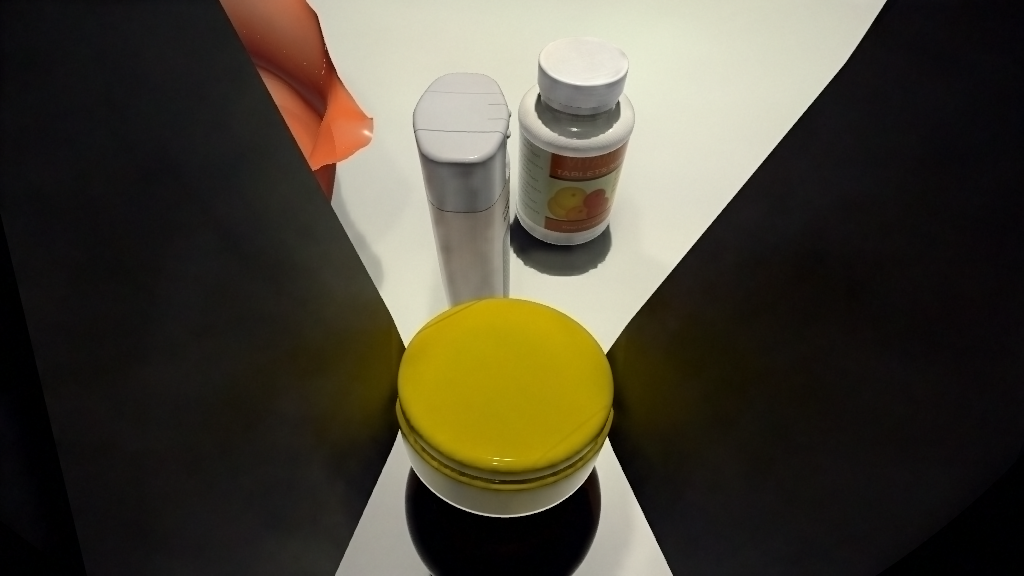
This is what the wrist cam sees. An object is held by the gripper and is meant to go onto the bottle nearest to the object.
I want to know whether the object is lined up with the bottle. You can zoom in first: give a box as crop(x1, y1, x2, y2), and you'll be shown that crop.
crop(330, 186, 720, 576)
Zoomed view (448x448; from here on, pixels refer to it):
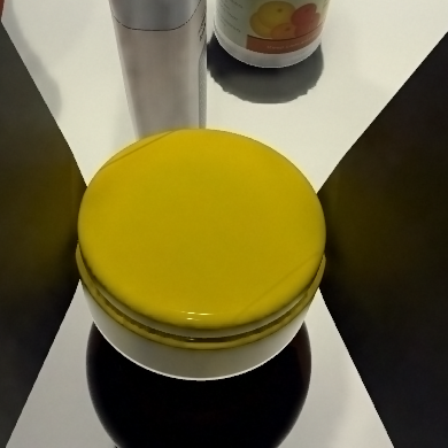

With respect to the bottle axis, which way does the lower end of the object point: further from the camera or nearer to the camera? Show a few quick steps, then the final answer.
If it were straight, the object would be seen about 21° from end-on
It's seen about 34° from end-on
Its upper end leans 34 - 21 = 13° further from the camera, so its lower end points nearer to the camera
So: nearer

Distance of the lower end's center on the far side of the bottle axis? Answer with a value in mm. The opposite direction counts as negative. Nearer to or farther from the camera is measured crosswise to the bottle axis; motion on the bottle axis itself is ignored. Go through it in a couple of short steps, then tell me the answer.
Lower end at (198, 265), bottle at (198, 313)
Gap along the axis ≈ 9.7 mm
Pushed straight on, it lands at (198, 284)
Its miss has a component of 28.7 px further from the camera
Scale that way ≈ 5.4 px/mm
Offset = 28.7 / 5.4 = 5.3 mm
So: +5.3

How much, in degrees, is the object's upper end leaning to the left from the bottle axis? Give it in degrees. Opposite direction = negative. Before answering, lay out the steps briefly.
Lower end at (198, 265)
10 mm back along its center line: (201, 230)
If it were straight, that would be at (198, 243)
The difference has a component of 3.2 px to the right
At about 6.2 px/mm, that's 3.2 / 6.2 = 0.5 mm
Its upper end leans asin(0.5 / 10) = 3° that way, so its lower end points to the left
So: -3
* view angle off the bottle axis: 16°
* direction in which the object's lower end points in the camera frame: [-0.06, 0.75, 0.66]
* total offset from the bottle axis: 5.3 mm
